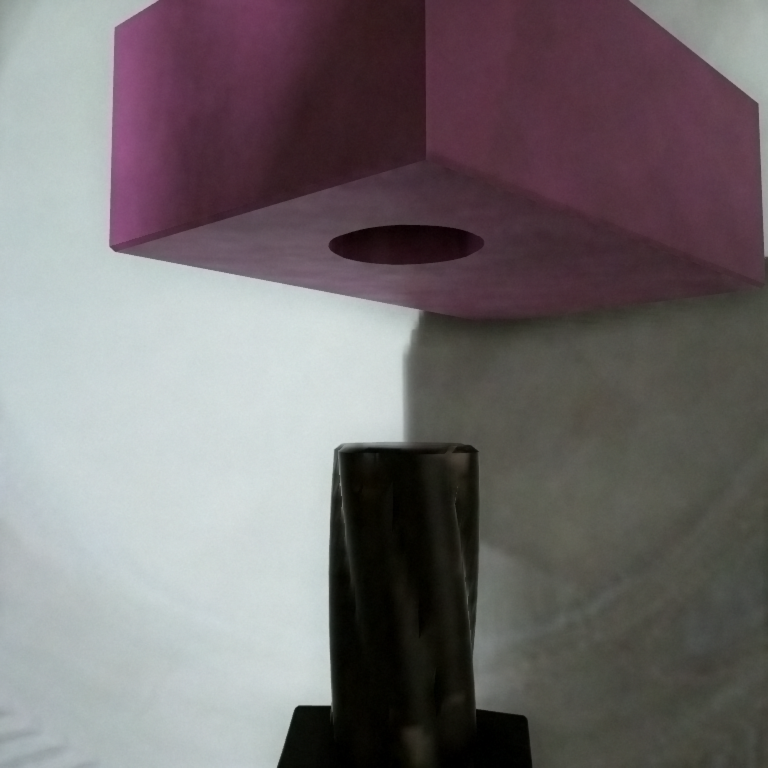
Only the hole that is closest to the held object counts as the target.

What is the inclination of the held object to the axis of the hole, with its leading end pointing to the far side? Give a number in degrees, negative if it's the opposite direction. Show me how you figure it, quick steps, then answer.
Leading end at (404, 444)
30 mm back along its center line: (404, 742)
If it were straight, that would be at (406, 748)
The difference has a component of 5.4 px to the far side
At about 3.19 px/mm, that's 5.4 / 3.19 = 1.7 mm
Its back end leans asin(1.7 / 30) = 3° that way, so its leading end points to the near side
Answer: -3
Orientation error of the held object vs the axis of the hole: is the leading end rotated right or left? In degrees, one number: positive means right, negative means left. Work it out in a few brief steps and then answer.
Leading end at (404, 444)
30 mm back along its center line: (404, 742)
If it were straight, that would be at (406, 748)
The difference has a component of 1.8 px left
At about 10.01 px/mm, that's 1.8 / 10.01 = 0.2 mm
Its back end leans asin(0.2 / 30) = 0° that way
Answer: 0
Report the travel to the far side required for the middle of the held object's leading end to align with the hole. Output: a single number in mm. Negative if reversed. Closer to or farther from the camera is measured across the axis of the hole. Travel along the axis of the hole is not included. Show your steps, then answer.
Leading end at (404, 444), hole at (405, 246)
Gap along the axis ≈ 21.0 mm
Pushed straight in, it lands at (404, 241)
Its miss has a component of 5.0 px to the near side
Scale that way ≈ 2.29 px/mm
Offset = 5.0 / 2.29 = 2.2 mm
Answer: 2.2
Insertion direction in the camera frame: [0.00, -1.00, 0.08]
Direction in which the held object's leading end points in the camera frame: [0.00, -1.00, 0.03]
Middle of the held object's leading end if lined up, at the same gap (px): (406, 444)
